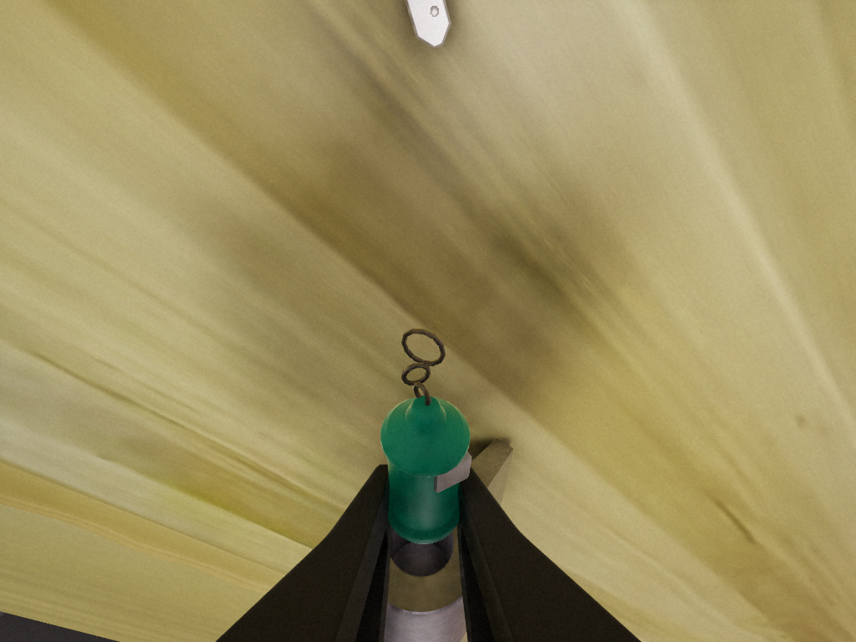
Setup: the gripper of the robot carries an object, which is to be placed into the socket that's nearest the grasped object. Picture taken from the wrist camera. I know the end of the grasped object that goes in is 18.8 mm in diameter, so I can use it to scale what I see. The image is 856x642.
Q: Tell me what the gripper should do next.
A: Swing the object's tail end 6° further from the camera, pivoting on its leading end. Shift the object 9 mm further from the camera. Then push it straight in.
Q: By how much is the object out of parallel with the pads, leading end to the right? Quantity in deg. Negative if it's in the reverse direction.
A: -1
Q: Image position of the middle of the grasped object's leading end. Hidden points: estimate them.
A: (423, 504)
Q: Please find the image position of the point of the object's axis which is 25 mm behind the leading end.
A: (424, 448)
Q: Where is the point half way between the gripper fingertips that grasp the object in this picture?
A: (423, 482)
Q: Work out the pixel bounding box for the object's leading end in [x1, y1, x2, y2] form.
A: [385, 469, 461, 545]
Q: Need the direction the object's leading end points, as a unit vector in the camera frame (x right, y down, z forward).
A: [-0.02, 0.76, 0.65]
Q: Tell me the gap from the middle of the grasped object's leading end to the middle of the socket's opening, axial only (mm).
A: 35
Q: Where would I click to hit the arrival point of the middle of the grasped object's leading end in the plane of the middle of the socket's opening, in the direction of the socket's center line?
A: (421, 571)
